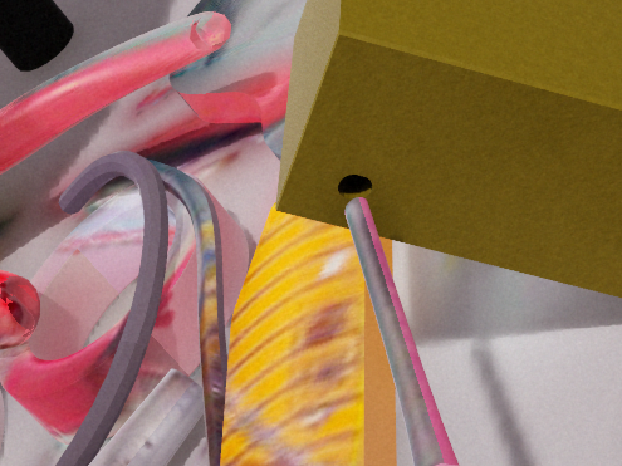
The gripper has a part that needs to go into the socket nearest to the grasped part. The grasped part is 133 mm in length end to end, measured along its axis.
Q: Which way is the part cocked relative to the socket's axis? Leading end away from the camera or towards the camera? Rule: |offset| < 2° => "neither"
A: away
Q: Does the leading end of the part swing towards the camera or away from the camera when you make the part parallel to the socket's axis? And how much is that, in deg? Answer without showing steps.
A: towards, 4.1°
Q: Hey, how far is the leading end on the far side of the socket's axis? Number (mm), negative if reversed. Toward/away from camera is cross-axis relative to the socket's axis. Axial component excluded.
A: -0.3
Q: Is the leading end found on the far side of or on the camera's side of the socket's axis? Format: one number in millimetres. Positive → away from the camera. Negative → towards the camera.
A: -0.3
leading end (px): (356, 207)
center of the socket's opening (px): (355, 187)
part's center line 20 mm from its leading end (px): (386, 292)
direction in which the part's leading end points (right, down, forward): [-0.18, -0.49, 0.85]
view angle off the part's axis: 37.6°
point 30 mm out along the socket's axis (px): (349, 328)
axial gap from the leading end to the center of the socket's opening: 5.1 mm
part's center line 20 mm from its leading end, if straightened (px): (352, 301)
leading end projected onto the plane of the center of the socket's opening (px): (356, 185)
